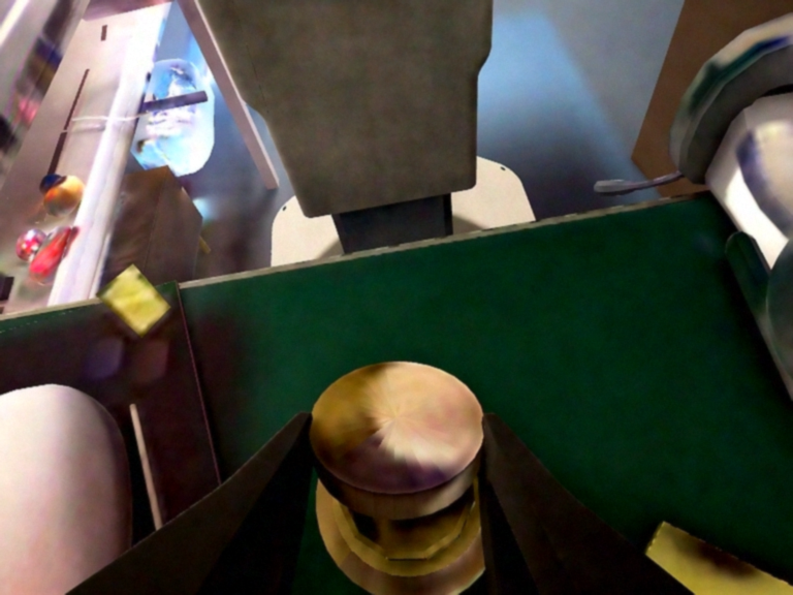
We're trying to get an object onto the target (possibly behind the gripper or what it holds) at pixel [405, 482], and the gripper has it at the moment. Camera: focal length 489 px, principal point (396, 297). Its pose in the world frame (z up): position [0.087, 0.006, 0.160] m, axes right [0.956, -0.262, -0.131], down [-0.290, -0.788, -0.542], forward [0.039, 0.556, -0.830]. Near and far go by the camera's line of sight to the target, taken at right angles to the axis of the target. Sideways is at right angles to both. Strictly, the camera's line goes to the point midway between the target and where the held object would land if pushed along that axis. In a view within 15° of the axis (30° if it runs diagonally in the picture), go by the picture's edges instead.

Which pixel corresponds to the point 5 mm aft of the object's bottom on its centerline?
(396, 428)
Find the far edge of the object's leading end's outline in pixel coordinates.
(364, 391)
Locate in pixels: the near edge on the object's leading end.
(439, 510)
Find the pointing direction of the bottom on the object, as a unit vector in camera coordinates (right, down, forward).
[0.02, 0.85, 0.53]
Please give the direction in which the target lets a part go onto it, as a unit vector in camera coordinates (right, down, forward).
[0.13, 0.54, 0.83]
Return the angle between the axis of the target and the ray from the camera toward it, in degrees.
14
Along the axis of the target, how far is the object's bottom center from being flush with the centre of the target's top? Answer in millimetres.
Hard to tell when looking along the axis: roughly 6 to 20 mm. A side view would settle it.
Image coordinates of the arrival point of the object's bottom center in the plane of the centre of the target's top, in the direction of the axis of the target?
(402, 454)
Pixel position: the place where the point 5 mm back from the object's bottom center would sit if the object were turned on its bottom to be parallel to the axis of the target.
(394, 436)
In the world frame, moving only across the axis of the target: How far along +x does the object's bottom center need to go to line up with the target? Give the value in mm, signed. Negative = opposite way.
-1
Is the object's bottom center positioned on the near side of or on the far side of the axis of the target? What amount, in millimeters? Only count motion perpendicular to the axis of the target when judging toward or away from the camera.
7 mm to the far side
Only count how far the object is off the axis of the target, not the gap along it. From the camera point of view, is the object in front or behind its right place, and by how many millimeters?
Behind, 7 mm
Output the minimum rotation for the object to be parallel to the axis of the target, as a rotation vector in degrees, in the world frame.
[22, -12, 0]
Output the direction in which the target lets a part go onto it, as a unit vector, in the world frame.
[0.00, 0.00, -1.00]
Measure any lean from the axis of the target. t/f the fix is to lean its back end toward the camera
true
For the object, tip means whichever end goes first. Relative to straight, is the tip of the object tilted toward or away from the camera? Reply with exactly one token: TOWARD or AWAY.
TOWARD
